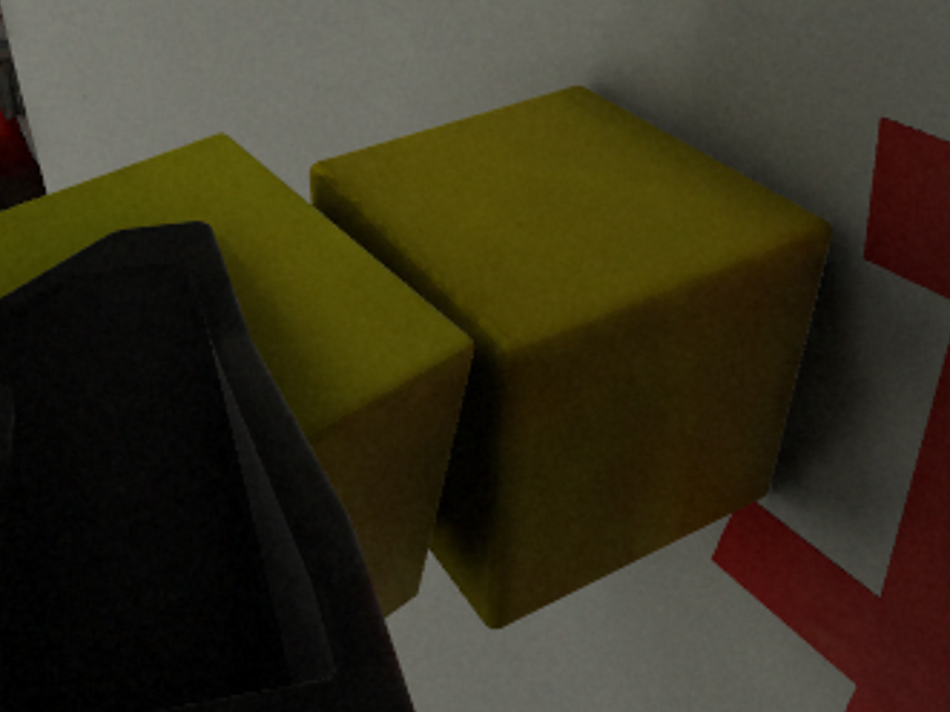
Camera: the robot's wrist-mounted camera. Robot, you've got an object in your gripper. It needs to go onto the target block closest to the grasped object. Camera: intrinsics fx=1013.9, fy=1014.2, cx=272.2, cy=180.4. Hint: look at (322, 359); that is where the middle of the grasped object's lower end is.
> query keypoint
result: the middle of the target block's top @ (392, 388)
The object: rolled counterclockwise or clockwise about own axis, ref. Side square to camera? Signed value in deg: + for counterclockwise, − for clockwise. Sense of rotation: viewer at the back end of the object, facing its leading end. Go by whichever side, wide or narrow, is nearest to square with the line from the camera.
35
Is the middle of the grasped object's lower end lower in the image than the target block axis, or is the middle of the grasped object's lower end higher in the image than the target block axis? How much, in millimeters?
Higher, 7.0 mm
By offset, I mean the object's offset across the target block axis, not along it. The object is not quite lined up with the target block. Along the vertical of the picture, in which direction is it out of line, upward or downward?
Upward
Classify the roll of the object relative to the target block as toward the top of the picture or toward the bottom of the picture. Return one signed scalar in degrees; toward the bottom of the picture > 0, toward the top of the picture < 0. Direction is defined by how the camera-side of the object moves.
8
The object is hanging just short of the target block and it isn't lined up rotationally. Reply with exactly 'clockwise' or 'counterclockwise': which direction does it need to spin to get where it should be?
counterclockwise
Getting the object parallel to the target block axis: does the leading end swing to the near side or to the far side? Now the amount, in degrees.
Near side, 10°
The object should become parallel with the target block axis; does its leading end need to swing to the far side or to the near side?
Near side
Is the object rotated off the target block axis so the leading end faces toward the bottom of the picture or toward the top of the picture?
Up
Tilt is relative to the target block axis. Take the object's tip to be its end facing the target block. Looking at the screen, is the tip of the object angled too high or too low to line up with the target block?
Too high
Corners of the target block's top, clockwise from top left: (303, 160), (505, 352), (489, 639), (320, 410)
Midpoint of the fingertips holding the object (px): (169, 397)
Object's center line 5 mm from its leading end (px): (293, 374)
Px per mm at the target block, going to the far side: 2.6
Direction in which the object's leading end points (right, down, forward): [0.80, -0.32, 0.50]
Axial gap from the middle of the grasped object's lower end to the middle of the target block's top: 8.3 mm
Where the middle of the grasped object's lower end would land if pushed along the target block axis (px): (375, 340)
